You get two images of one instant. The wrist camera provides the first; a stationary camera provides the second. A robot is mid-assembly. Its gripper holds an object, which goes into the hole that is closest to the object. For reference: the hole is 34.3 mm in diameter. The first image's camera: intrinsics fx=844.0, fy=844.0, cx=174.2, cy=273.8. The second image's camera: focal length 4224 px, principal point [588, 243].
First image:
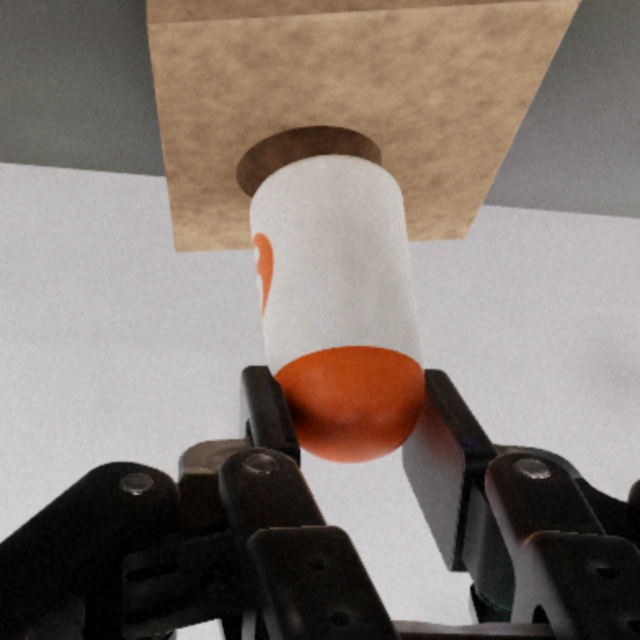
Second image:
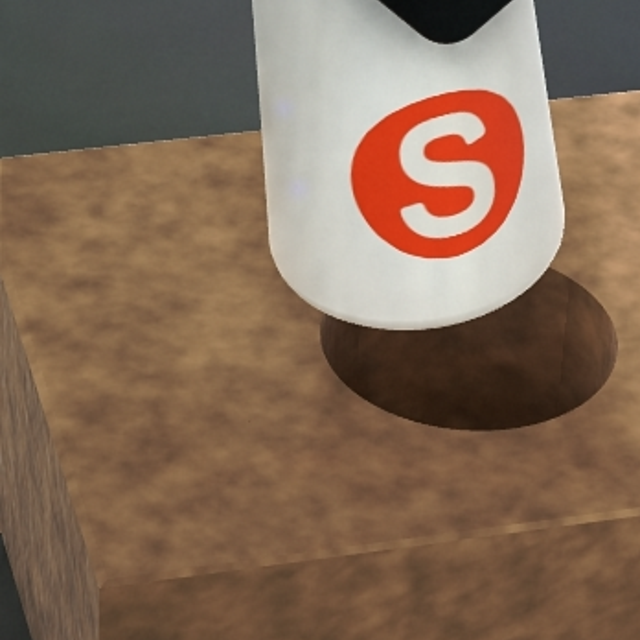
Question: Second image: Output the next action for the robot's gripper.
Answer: Swing the object's rear end 8° to the right and 4° further from the camera, pivoting on its leading end. Move the object 6.5 mm to the right. Then push it straight in.
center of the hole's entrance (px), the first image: [308, 170]
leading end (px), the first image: [324, 201]
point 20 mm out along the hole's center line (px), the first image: [316, 243]
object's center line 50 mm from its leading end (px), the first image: [348, 401]
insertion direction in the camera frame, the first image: [-0.02, -0.89, 0.46]
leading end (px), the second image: [419, 244]
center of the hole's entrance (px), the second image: [469, 337]
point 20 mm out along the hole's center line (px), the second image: [480, 195]
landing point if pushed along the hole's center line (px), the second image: [413, 334]
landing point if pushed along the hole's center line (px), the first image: [318, 154]
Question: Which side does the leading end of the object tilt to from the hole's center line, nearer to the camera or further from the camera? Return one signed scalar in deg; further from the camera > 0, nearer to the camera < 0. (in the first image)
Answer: 9
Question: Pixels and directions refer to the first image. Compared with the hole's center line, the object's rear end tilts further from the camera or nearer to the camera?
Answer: nearer
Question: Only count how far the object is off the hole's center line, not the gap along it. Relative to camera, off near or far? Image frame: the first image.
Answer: Near
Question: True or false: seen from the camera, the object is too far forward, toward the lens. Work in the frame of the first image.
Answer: True
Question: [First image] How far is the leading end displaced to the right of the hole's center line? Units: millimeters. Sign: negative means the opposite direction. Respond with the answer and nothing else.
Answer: 2.7
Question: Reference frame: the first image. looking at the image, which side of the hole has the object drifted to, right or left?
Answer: right
